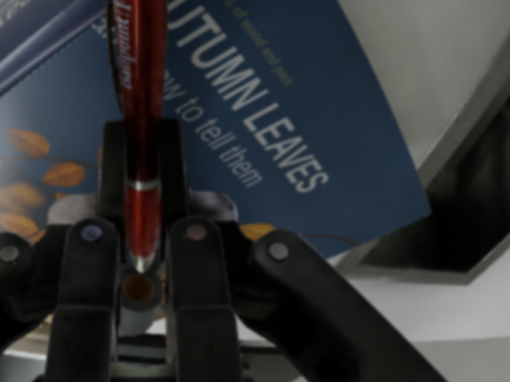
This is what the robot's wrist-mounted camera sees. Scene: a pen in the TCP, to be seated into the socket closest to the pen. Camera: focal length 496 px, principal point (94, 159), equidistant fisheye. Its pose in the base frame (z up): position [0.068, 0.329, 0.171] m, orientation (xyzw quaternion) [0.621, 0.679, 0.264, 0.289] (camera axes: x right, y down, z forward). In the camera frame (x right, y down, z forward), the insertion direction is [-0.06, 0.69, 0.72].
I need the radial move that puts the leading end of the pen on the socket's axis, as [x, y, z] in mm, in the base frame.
[0.0, -0.1, 2.7]
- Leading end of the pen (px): (142, 268)
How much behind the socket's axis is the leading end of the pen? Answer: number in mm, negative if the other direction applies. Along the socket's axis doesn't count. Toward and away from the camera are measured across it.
2.6
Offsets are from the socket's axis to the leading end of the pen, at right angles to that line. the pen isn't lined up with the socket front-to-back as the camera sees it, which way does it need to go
forward, toward the camera
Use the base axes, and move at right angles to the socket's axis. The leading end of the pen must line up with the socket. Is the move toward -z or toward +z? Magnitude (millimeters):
2.7 mm +z
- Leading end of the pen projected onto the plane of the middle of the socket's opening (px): (138, 282)
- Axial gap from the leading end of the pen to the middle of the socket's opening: 11.1 mm
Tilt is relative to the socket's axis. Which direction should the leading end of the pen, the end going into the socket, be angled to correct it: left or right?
left
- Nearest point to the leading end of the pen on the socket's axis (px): (141, 274)
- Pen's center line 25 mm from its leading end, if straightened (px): (151, 232)
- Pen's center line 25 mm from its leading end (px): (142, 230)
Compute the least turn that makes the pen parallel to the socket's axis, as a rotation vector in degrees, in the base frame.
[0, 1, -8]
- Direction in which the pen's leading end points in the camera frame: [0.07, 0.71, 0.70]
